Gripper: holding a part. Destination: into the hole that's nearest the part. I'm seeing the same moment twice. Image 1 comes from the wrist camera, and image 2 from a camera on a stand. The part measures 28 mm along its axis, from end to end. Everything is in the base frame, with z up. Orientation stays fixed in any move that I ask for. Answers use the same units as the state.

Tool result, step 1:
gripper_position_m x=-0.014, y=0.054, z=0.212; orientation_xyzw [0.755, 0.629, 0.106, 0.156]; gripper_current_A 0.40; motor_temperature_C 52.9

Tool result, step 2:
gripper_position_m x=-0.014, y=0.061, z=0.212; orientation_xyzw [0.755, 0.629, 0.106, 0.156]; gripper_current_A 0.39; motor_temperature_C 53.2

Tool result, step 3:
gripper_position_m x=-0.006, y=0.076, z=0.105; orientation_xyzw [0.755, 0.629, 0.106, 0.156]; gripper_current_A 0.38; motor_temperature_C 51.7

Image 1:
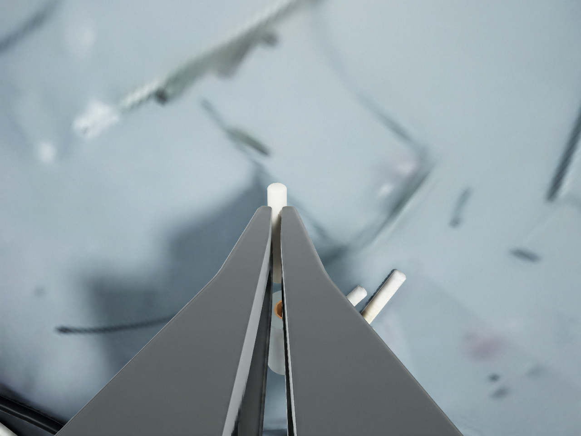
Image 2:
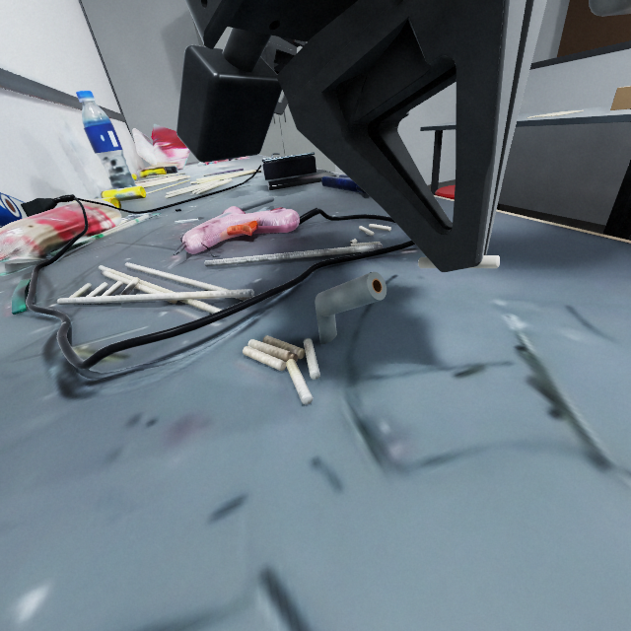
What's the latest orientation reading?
[0.755, 0.629, 0.106, 0.156]
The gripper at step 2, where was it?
x=-0.014, y=0.061, z=0.212
